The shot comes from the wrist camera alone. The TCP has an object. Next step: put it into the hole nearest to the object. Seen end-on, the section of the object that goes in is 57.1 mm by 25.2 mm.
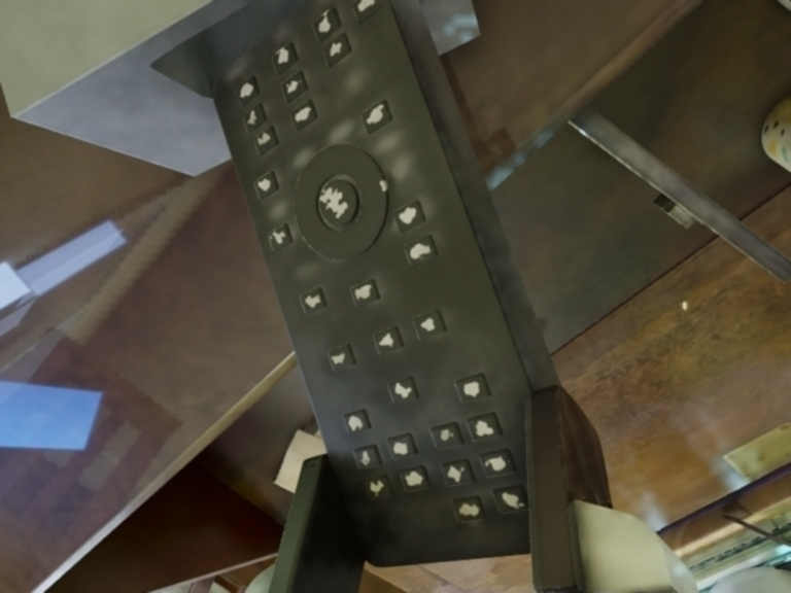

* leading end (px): (308, 37)
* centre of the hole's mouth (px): (275, 33)
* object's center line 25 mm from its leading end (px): (338, 123)
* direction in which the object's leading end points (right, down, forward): [-0.33, -0.94, 0.10]
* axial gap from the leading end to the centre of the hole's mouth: 0.0022 m
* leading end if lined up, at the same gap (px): (277, 41)
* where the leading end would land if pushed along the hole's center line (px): (305, 29)
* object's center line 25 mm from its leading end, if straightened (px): (338, 124)

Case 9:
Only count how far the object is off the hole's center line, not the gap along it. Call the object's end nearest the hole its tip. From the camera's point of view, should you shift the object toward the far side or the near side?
The near side

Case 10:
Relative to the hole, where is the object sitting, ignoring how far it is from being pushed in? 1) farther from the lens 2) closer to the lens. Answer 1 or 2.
1

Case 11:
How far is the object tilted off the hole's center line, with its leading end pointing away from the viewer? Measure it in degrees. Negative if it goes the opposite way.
0.8

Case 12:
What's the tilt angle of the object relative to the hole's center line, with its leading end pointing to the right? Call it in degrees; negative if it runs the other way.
0.1

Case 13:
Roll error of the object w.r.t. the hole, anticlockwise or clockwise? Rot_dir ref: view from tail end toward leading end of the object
anticlockwise

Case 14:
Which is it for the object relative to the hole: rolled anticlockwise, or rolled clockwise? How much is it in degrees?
anticlockwise, 14.9°

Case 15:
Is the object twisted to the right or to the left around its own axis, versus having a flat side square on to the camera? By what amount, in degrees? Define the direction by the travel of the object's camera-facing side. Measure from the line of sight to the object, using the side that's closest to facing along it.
left, 30.0°
